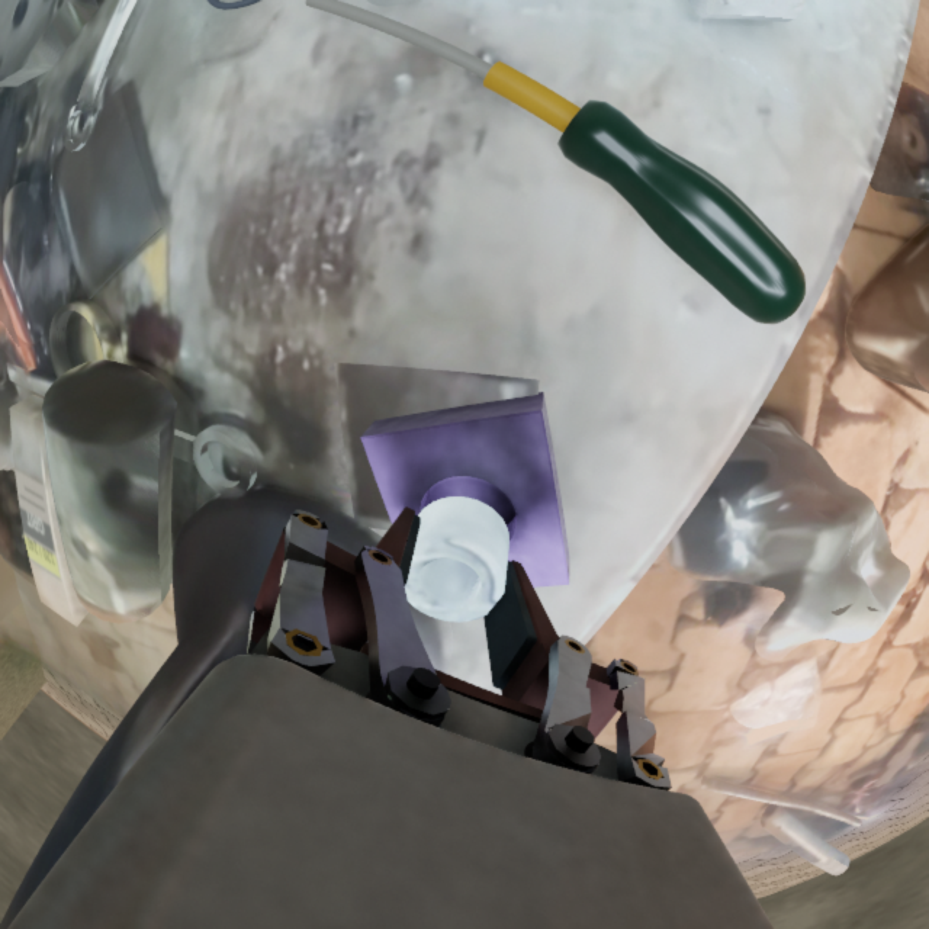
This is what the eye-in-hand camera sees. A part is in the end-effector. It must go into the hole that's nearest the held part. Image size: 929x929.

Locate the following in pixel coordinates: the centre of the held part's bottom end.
[461, 538]

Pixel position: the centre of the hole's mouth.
[467, 518]

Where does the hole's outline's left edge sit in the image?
[420, 504]

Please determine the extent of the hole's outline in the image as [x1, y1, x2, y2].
[420, 476, 516, 556]

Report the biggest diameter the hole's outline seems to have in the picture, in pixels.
98

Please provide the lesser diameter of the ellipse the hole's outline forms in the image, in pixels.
78

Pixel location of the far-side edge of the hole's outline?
[456, 553]

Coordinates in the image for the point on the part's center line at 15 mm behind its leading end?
[455, 561]

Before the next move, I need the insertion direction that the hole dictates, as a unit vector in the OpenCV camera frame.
[0.18, -0.48, 0.86]

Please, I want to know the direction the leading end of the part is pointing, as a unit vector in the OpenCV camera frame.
[0.14, -0.45, 0.88]

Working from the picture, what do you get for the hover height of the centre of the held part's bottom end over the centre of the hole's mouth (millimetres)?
12.6

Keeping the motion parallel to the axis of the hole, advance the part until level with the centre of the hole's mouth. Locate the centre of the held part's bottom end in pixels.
[466, 519]

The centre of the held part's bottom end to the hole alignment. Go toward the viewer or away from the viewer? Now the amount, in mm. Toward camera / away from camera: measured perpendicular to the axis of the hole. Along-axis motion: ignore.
0.6 mm toward

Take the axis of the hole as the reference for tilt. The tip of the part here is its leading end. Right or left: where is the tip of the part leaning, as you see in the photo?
left

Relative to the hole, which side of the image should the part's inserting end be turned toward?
Right

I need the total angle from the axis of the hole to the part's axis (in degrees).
3
